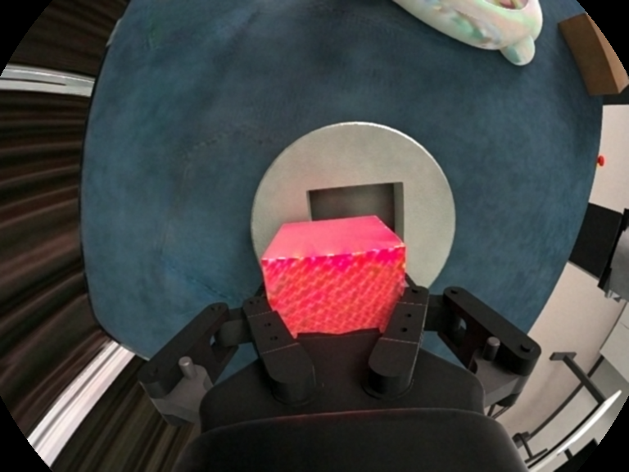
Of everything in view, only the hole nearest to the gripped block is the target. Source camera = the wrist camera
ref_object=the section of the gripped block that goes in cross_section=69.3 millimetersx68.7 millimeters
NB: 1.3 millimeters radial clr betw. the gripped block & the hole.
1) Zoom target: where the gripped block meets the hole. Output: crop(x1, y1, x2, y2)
crop(210, 160, 470, 420)
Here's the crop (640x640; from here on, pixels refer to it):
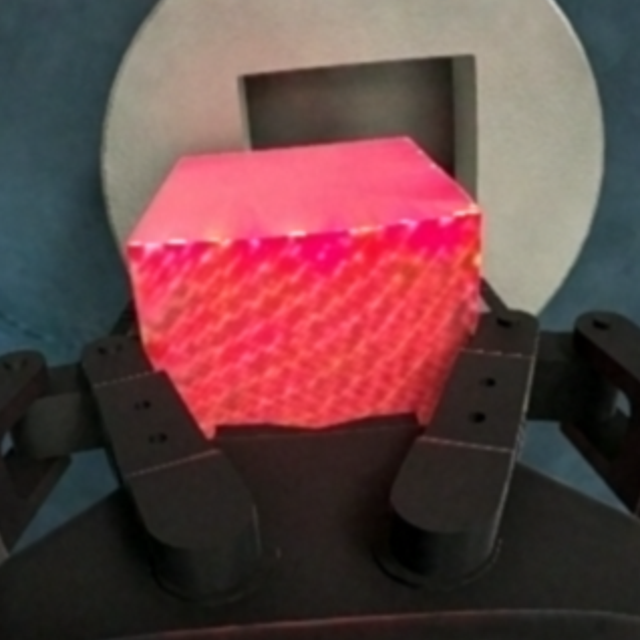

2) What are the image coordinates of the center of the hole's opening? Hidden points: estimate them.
[365, 182]

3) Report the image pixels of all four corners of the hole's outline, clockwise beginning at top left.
[233, 75], [475, 54], [476, 276], [261, 298]

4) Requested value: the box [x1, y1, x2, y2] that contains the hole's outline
[233, 54, 476, 298]

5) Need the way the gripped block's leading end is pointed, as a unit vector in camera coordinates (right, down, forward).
[0.04, -0.27, 0.96]

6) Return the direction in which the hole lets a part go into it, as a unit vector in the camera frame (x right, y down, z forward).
[0.04, -0.30, 0.95]

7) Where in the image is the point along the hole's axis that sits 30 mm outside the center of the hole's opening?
[381, 217]

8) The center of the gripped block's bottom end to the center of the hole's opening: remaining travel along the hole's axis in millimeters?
2.1 mm

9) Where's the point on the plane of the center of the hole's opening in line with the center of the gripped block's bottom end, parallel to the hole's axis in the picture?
[302, 253]

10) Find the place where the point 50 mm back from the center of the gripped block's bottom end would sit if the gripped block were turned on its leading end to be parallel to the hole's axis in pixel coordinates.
[308, 343]

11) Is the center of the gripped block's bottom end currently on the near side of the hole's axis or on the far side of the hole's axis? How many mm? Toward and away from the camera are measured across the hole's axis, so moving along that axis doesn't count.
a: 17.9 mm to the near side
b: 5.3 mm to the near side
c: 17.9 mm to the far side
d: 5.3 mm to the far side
c

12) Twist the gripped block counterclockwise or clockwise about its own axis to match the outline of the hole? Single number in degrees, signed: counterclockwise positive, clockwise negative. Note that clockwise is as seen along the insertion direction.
1

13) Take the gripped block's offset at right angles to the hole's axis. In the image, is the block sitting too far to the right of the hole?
No

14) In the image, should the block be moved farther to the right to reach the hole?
Yes

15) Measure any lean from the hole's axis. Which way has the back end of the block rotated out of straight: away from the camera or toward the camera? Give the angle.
Toward the camera, 2°

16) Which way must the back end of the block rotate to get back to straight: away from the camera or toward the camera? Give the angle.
Away from the camera, 2°
